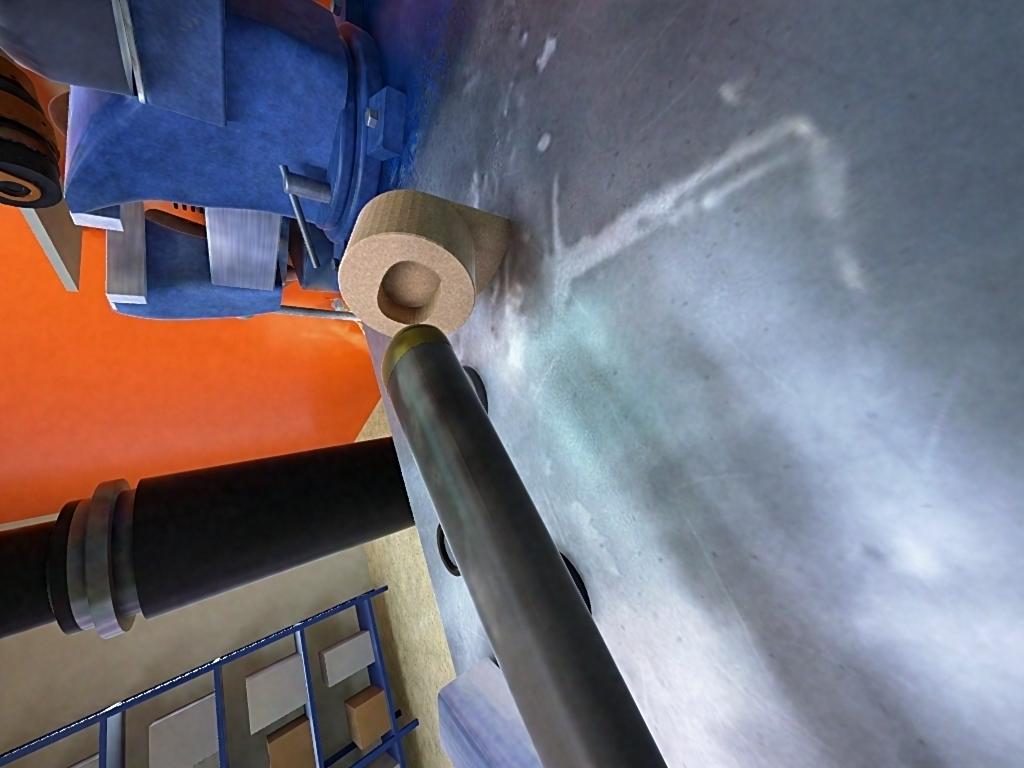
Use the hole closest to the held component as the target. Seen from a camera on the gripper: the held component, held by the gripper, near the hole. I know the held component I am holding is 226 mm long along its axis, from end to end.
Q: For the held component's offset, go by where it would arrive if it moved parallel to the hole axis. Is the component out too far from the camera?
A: Yes

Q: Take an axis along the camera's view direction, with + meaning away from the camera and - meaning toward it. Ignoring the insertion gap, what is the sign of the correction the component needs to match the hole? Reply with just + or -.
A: -

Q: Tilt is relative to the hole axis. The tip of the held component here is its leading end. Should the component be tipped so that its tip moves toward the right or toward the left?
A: Its tip should move toward the right.

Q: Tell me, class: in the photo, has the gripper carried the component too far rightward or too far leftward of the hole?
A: It has carried it too far rightward.

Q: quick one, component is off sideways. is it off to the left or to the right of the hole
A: to the right

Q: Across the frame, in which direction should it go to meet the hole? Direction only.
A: left
